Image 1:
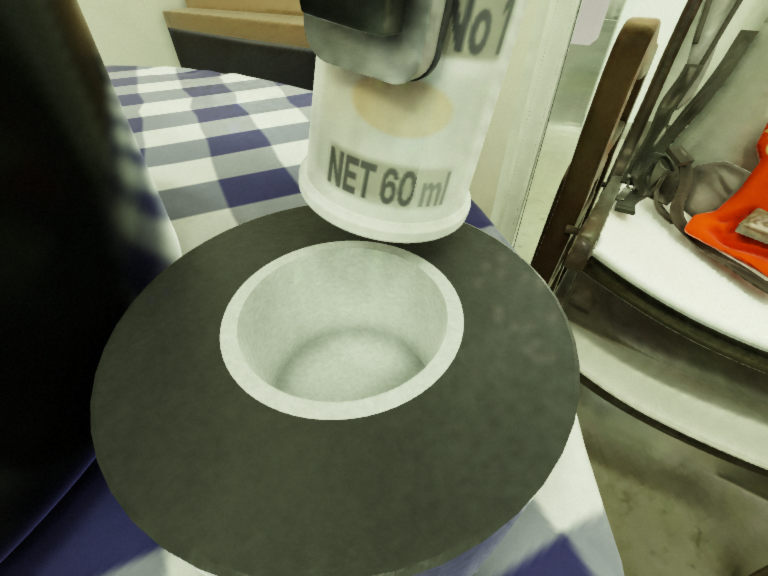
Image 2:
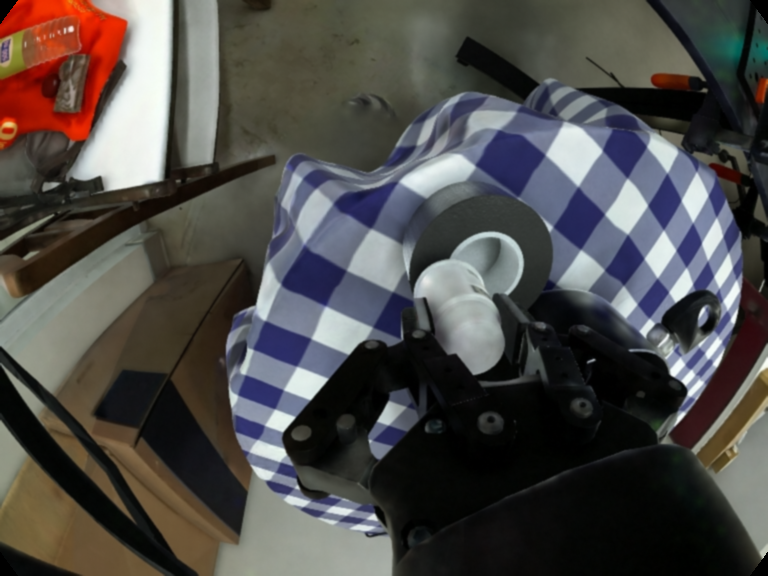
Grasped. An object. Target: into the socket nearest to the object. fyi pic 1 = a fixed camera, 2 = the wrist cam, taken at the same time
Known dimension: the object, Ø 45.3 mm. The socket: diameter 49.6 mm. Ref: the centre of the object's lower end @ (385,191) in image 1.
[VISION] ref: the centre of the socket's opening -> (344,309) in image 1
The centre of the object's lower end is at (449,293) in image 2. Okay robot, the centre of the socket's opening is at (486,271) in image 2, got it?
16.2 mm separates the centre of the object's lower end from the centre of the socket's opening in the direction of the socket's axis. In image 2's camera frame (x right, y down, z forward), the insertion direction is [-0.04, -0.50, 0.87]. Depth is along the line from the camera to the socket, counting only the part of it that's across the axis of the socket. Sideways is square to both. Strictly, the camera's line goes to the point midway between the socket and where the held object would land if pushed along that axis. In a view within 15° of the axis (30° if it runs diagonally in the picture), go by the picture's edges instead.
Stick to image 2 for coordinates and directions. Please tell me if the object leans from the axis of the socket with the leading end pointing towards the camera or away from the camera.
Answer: Away
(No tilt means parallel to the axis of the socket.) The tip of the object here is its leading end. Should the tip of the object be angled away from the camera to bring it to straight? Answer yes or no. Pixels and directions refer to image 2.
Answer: no
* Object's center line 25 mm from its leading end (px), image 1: (405,91)
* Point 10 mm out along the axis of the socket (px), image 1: (340,277)
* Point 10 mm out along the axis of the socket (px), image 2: (490,277)
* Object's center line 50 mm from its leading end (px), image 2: (466,329)
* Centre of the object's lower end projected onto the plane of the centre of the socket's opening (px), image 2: (444,281)
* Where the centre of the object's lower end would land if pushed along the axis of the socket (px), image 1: (385,240)
